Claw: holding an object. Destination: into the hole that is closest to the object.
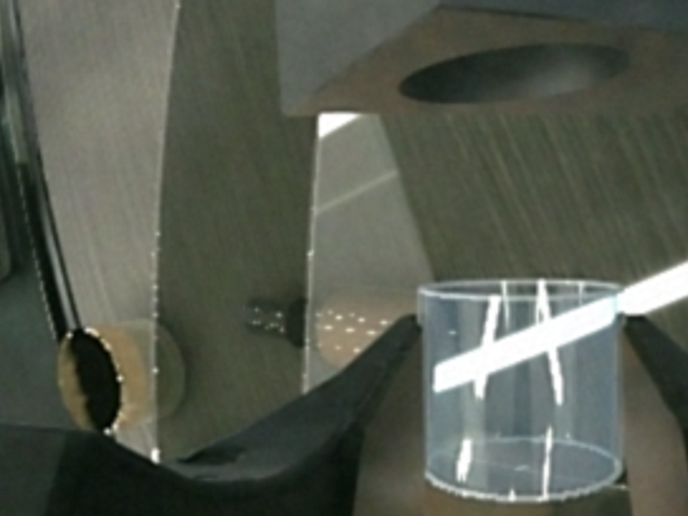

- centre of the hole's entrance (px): [516, 77]
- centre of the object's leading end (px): [521, 286]
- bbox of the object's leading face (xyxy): [417, 279, 625, 296]
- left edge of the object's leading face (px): [418, 286]
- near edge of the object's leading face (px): [520, 296]
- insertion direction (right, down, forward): [-0.12, -0.99, 0.04]
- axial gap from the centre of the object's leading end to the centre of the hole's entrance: 36.8 mm
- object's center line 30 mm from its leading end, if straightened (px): [540, 443]
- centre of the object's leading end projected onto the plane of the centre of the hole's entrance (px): [497, 91]
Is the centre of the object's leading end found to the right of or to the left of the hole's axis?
left
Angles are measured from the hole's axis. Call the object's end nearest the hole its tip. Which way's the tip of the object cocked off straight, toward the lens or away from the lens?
Toward
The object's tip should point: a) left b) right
a
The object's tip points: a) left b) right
b
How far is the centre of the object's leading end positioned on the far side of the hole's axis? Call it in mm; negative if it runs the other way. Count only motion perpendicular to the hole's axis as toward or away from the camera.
10.5
